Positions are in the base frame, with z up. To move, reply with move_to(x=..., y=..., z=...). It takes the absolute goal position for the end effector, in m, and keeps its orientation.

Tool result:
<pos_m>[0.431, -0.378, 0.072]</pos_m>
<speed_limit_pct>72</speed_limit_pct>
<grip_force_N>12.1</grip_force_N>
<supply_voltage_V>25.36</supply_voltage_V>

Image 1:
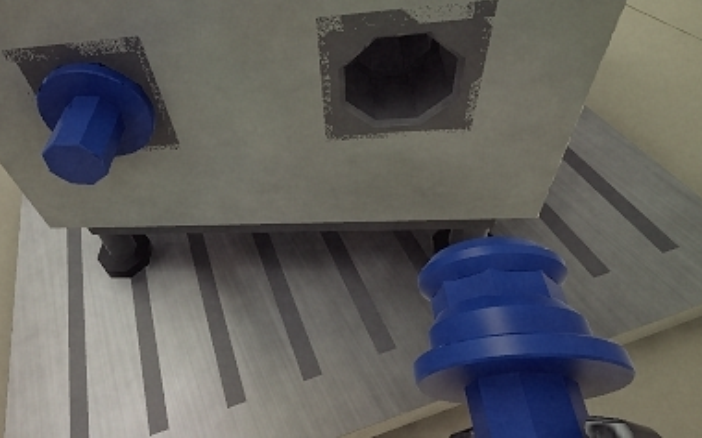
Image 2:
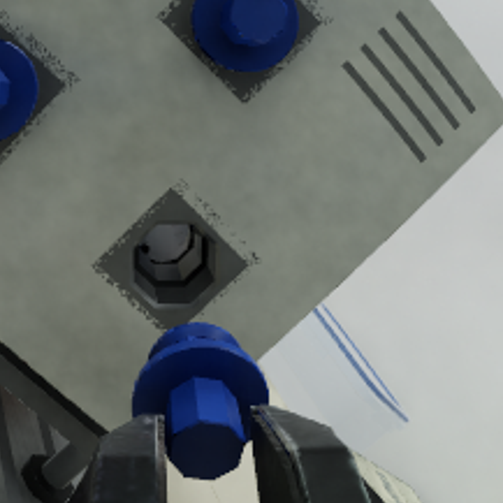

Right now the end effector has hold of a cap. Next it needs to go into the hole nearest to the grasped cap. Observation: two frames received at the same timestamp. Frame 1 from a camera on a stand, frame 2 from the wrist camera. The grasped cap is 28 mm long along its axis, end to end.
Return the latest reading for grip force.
12.1 N
